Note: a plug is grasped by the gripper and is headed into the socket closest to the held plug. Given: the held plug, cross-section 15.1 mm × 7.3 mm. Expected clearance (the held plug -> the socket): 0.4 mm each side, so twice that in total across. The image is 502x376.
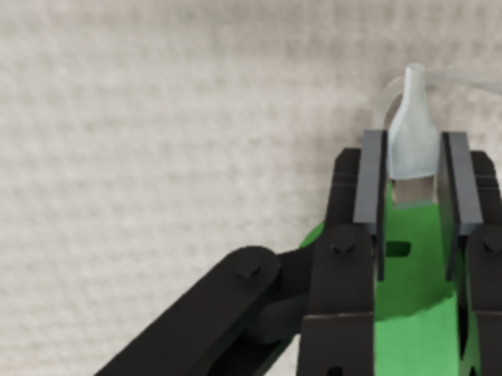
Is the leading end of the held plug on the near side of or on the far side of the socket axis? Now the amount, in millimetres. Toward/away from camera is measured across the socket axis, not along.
1 mm to the far side

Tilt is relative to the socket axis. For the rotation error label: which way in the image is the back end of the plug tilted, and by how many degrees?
Right, 6°

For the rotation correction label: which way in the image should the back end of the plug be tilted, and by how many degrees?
Left, 6°

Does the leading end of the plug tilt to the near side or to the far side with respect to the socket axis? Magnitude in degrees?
1° to the far side

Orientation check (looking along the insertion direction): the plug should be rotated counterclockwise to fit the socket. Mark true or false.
False

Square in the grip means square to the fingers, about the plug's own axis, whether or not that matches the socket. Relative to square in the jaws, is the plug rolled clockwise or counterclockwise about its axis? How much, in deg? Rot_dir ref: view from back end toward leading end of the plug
14° counterclockwise
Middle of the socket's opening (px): (386, 248)
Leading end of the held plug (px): (412, 205)
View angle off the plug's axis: 55°
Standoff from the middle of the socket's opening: 15 mm
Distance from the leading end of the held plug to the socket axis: 10 mm
